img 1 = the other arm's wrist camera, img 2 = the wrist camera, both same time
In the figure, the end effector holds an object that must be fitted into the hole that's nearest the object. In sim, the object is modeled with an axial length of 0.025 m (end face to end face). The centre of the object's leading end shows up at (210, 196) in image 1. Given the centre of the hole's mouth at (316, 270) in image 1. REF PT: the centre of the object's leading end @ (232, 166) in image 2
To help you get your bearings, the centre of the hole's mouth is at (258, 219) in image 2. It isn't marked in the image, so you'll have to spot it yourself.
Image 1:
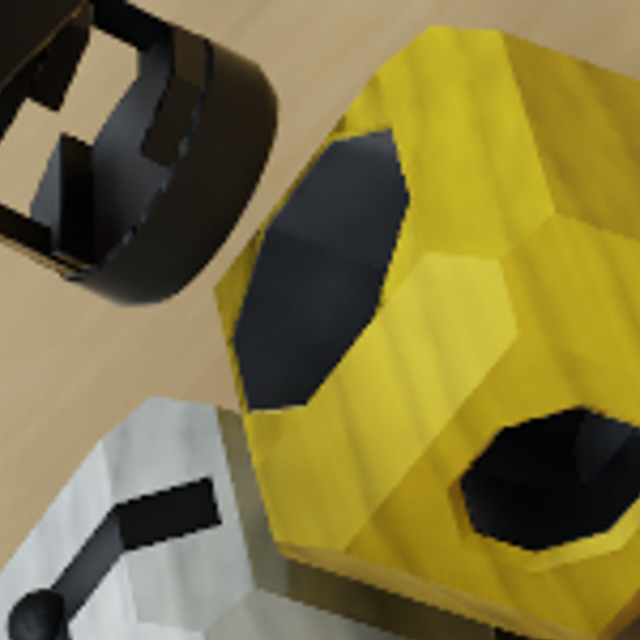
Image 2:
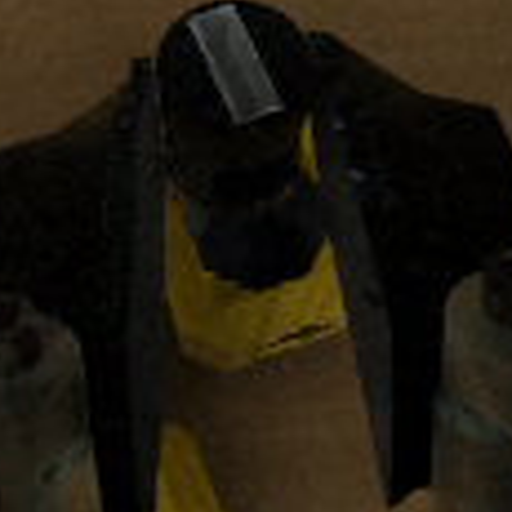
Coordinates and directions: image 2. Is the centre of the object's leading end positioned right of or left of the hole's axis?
left
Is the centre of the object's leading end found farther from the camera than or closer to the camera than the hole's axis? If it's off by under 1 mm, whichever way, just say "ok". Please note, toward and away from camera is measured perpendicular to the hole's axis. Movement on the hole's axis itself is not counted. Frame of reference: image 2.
farther
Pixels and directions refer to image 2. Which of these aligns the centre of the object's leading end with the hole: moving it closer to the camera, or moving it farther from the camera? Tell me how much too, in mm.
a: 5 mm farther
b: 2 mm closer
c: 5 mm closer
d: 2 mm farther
c
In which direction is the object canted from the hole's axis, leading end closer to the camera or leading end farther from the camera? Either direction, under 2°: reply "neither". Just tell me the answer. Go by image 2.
closer
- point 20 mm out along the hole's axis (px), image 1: (34, 172)
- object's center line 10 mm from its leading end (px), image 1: (73, 129)
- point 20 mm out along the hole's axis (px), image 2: (265, 174)
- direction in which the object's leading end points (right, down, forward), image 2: [0.06, 0.50, 0.86]
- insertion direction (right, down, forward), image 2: [0.05, 0.36, 0.93]
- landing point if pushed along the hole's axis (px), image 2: (231, 179)
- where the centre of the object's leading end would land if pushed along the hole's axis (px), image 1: (289, 223)
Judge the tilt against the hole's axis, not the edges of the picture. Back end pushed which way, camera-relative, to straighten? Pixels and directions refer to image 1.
Toward the camera.
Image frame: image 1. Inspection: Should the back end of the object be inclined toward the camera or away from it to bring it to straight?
The back end should be inclined 6° toward the camera.
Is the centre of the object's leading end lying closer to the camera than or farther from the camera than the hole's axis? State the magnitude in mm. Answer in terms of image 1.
farther, 6 mm
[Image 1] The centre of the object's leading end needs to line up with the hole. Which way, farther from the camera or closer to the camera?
closer
